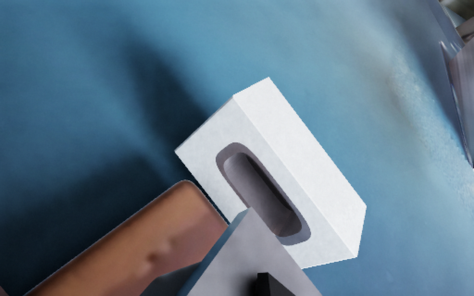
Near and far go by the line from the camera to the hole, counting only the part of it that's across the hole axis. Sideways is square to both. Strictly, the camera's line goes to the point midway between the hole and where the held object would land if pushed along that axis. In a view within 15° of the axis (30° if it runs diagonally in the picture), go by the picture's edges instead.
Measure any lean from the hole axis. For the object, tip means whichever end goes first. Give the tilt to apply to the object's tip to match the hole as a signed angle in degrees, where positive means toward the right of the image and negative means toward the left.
-2°

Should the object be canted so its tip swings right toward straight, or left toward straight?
Left

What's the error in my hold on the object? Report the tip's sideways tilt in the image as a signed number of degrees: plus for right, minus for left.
2°

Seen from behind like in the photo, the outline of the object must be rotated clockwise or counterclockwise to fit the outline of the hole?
counterclockwise

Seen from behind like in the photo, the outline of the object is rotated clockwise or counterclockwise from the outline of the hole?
clockwise

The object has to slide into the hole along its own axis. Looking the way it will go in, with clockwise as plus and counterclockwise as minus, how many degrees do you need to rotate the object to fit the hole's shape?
-2°

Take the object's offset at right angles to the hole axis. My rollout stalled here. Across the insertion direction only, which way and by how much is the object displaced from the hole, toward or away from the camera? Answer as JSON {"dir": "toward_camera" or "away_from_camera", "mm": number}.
{"dir": "away_from_camera", "mm": 22}

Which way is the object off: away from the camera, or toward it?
away

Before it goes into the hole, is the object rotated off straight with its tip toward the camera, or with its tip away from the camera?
It's rotated with its tip toward the camera.

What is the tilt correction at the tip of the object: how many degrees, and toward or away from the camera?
12° away from the camera

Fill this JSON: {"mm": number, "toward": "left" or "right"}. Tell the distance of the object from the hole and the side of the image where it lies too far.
{"mm": 12, "toward": "left"}
